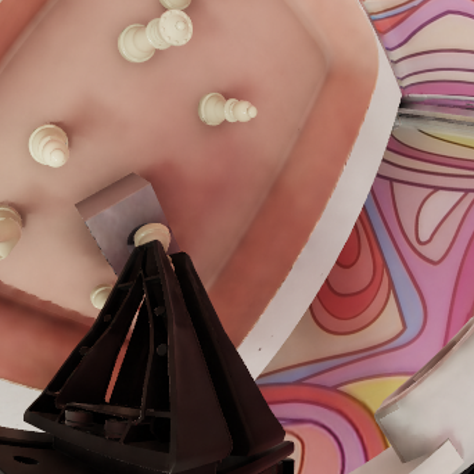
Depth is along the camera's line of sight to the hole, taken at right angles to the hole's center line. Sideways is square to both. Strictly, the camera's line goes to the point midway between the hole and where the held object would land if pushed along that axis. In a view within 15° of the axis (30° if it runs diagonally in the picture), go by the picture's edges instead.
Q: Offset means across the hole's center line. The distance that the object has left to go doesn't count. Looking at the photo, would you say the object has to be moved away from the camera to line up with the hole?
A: Yes
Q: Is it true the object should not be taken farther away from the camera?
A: No
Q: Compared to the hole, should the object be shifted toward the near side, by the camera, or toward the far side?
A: Toward the far side, 3.3 mm.
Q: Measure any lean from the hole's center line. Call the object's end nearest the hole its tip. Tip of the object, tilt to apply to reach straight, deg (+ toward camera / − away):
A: -9°
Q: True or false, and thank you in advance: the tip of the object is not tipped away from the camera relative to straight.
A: True
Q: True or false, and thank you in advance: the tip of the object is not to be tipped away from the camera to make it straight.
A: False
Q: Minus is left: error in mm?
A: 3.5 mm
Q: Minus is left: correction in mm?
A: -3.5 mm
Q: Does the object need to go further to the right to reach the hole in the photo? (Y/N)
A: N
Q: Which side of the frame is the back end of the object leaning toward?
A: Left
